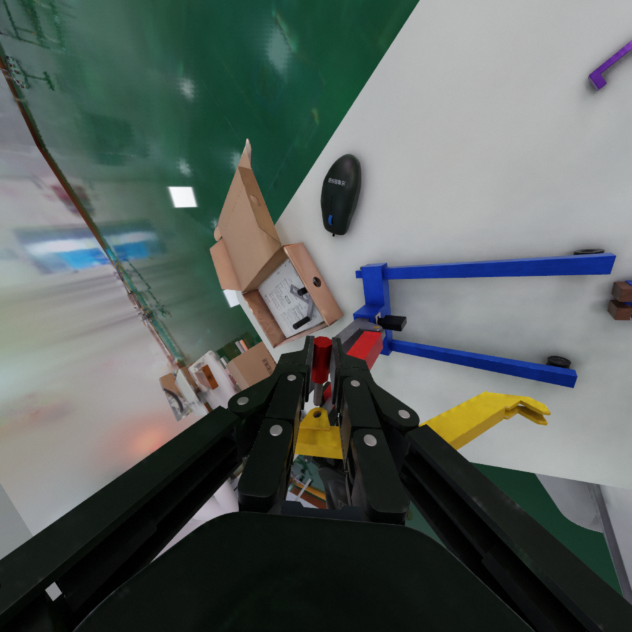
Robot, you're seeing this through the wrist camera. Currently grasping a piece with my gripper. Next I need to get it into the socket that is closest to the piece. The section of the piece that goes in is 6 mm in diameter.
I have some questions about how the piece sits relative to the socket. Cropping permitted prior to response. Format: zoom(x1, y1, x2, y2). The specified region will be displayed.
zoom(260, 350, 360, 450)
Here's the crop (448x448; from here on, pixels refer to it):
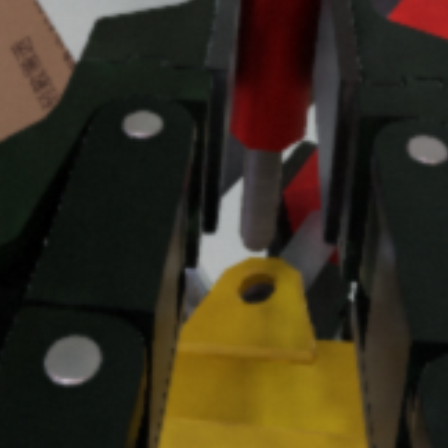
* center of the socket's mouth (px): (256, 286)
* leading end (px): (256, 241)
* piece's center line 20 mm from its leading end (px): (264, 152)
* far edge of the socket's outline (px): (252, 272)
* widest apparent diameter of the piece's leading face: 32 px
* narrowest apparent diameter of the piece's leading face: 26 px
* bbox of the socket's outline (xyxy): [237, 271, 274, 301]
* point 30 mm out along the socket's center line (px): (222, 146)
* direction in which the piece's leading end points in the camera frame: [-0.06, 0.89, 0.44]
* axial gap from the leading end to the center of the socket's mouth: 11.5 mm
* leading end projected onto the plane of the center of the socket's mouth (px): (268, 293)
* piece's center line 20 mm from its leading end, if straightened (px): (233, 145)
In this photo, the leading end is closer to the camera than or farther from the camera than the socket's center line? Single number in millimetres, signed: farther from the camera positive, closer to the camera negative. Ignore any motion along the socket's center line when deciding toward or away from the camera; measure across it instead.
-2.4
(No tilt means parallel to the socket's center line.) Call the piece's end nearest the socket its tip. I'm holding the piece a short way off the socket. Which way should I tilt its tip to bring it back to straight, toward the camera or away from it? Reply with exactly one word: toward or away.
toward
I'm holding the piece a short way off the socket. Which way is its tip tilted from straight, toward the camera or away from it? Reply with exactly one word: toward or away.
away
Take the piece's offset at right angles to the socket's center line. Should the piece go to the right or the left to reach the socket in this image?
The left
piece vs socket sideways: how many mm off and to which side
1.7 mm, right
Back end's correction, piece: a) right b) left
b
